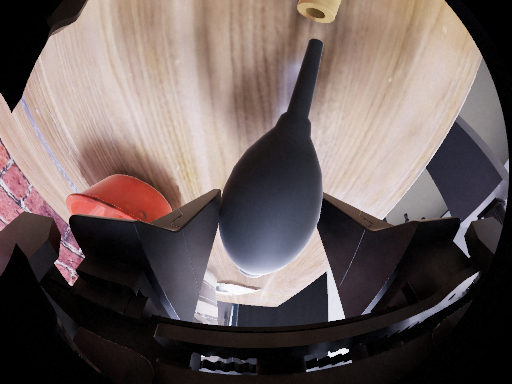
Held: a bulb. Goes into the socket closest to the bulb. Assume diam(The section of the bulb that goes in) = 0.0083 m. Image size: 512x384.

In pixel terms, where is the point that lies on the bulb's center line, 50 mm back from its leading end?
[289, 143]
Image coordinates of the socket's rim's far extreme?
[314, 17]
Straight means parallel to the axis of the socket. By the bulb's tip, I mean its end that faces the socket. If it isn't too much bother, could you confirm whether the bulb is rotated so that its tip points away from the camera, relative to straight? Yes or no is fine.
No
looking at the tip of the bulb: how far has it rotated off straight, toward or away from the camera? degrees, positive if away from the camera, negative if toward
-2°
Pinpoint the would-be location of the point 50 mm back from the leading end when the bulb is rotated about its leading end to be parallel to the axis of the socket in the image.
[278, 140]
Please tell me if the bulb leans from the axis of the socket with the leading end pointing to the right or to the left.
left
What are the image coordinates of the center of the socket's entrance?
[315, 13]
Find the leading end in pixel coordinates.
[316, 40]
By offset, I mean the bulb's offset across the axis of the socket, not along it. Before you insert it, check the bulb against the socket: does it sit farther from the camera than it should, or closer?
Closer
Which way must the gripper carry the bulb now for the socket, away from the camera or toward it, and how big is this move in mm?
Away from the camera, 4.2 mm.
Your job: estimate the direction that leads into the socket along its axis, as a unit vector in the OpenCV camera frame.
[0.32, -0.84, -0.44]
